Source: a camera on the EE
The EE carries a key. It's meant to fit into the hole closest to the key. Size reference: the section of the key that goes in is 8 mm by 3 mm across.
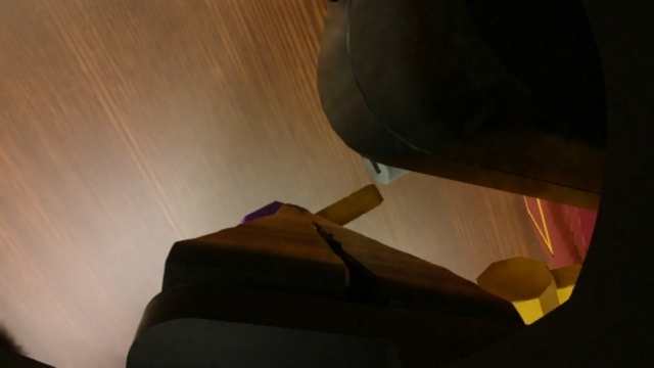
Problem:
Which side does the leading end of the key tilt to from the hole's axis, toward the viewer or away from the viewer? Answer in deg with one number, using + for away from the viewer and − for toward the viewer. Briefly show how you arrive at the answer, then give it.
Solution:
If it were straight, the key would be seen about 70° from end-on
It's seen about 59° from end-on
Its back end leans 70 - 59 = 11° toward the viewer, so its leading end points away from the viewer
So: 11

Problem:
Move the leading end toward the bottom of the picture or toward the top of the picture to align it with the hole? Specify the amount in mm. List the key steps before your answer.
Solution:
Leading end at (378, 192), hole at (372, 161)
Gap along the axis ≈ 0.5 mm
Pushed straight in, it lands at (380, 191)
Its miss has a component of 30.0 px toward the bottom of the picture
Scale that way ≈ 2.98 px/mm
Offset = 30.0 / 2.98 = 10.1 mm
So: 10.1 mm up

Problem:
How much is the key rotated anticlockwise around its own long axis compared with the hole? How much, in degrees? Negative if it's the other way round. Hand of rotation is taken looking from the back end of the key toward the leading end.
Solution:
1

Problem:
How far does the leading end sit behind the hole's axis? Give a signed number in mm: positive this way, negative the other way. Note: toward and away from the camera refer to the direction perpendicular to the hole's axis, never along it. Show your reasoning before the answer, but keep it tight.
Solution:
Leading end at (378, 192), hole at (372, 161)
Gap along the axis ≈ 0.5 mm
Pushed straight in, it lands at (380, 191)
Its miss has a component of 8.0 px away from the viewer
Scale that way ≈ 1.05 px/mm
Offset = 8.0 / 1.05 = 7.6 mm
So: 7.6
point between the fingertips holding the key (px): (289, 228)
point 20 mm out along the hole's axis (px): (320, 188)
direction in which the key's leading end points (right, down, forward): [0.80, -0.41, 0.44]
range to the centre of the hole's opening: 14.7 cm
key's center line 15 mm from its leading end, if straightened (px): (341, 212)
